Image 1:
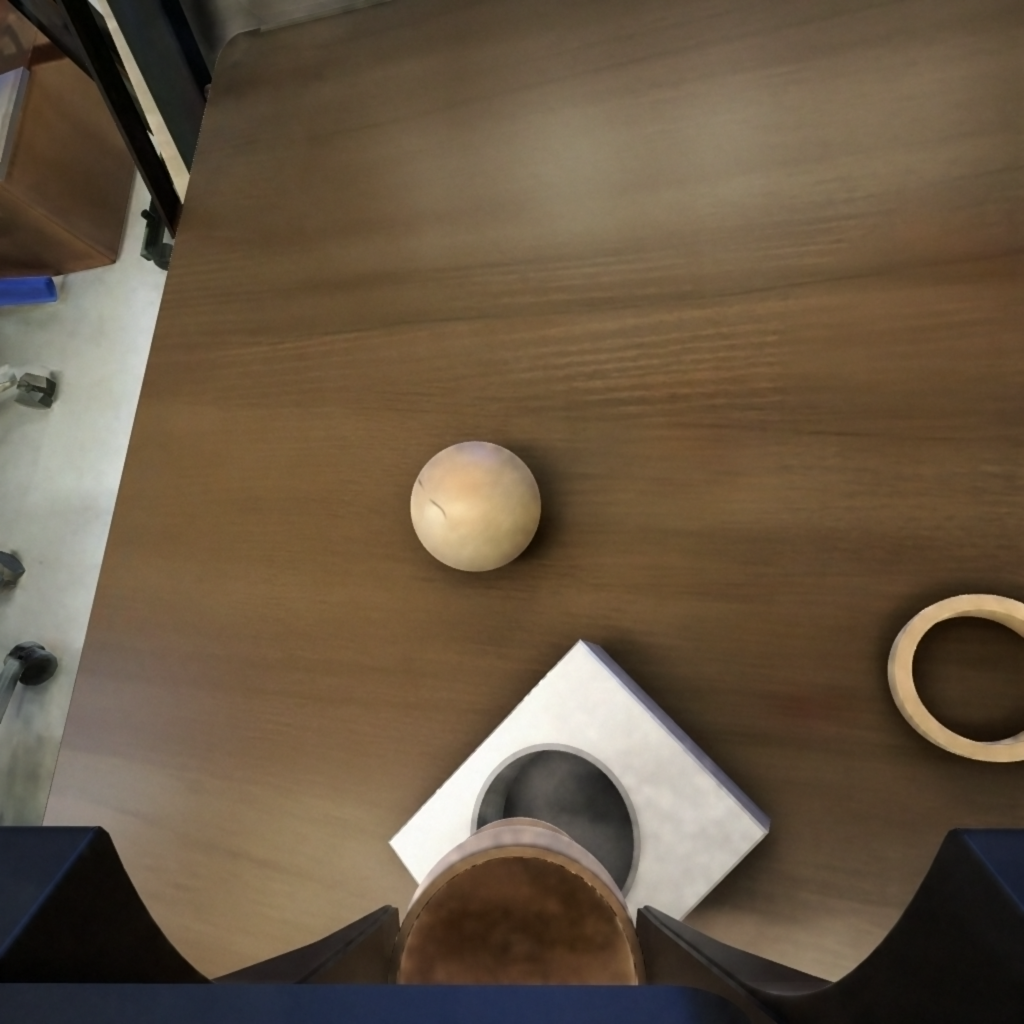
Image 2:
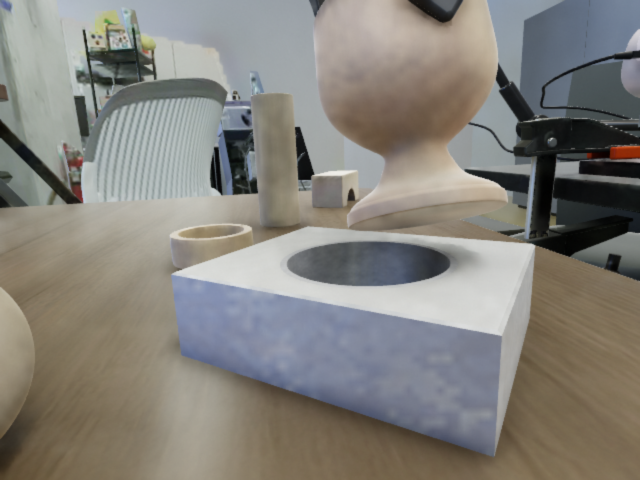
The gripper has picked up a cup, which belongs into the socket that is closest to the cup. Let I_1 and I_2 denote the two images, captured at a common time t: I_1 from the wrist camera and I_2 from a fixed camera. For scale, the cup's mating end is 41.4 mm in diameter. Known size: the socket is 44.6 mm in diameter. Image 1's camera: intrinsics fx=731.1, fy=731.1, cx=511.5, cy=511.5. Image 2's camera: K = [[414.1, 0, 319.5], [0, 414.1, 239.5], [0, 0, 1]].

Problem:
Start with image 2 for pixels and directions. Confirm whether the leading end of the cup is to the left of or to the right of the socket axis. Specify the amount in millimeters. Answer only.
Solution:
Right, 15.6 mm
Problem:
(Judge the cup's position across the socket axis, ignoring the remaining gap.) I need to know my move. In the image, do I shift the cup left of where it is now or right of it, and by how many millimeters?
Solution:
Left of it, 15.6 mm
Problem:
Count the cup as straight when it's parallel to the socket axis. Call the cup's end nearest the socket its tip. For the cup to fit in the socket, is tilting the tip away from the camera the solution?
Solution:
Yes
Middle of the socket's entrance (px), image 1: x=552, y=835
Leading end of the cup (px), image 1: x=518, y=904
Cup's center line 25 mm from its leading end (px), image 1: x=518, y=933
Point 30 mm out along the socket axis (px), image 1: x=514, y=856
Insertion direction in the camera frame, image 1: [0.34, 0.24, 0.91]
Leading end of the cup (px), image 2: x=424, y=218
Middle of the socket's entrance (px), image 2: x=366, y=259
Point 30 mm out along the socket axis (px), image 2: x=364, y=149
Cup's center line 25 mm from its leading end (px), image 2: x=411, y=128
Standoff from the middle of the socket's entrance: 11.3 mm
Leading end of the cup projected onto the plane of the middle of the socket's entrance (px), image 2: x=424, y=259
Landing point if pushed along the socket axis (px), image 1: x=533, y=894
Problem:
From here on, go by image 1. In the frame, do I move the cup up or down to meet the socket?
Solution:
up
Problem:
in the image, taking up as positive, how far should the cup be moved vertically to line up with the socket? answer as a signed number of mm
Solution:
+14.6 mm
